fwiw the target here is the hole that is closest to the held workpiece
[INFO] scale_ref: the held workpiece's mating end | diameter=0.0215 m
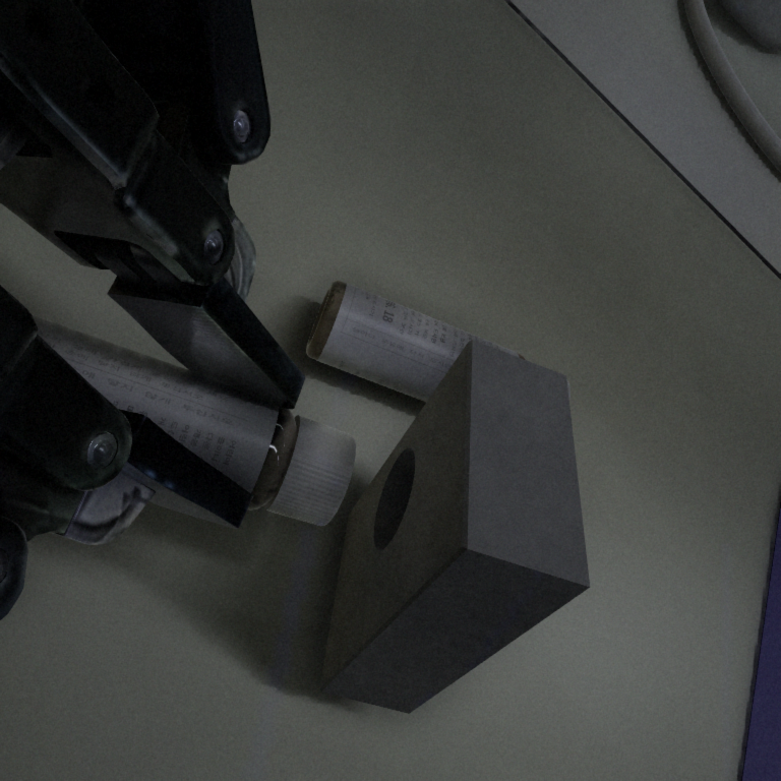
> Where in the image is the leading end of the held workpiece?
(338, 480)
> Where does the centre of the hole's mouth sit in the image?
(393, 498)
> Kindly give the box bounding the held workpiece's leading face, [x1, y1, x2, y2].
[320, 435, 357, 527]
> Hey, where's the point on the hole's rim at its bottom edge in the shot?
(377, 549)
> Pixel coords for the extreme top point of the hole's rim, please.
(409, 447)
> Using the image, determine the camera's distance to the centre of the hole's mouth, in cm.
15.5 cm
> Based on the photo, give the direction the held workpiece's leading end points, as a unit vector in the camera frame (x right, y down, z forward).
[0.90, 0.34, 0.27]
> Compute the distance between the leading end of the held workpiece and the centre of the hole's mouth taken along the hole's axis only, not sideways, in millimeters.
13
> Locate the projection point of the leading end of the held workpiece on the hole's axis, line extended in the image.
(338, 480)
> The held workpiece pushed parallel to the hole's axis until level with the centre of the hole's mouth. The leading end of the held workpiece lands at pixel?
(393, 498)
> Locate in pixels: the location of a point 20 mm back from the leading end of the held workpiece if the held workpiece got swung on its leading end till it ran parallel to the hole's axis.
(251, 452)
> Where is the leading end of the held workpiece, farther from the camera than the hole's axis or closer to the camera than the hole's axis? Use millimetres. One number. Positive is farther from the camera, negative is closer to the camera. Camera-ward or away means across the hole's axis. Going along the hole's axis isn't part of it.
0
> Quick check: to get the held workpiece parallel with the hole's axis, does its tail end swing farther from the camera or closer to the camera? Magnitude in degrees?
4 deg farther
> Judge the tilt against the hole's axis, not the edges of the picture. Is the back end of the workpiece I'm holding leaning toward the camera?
Yes.
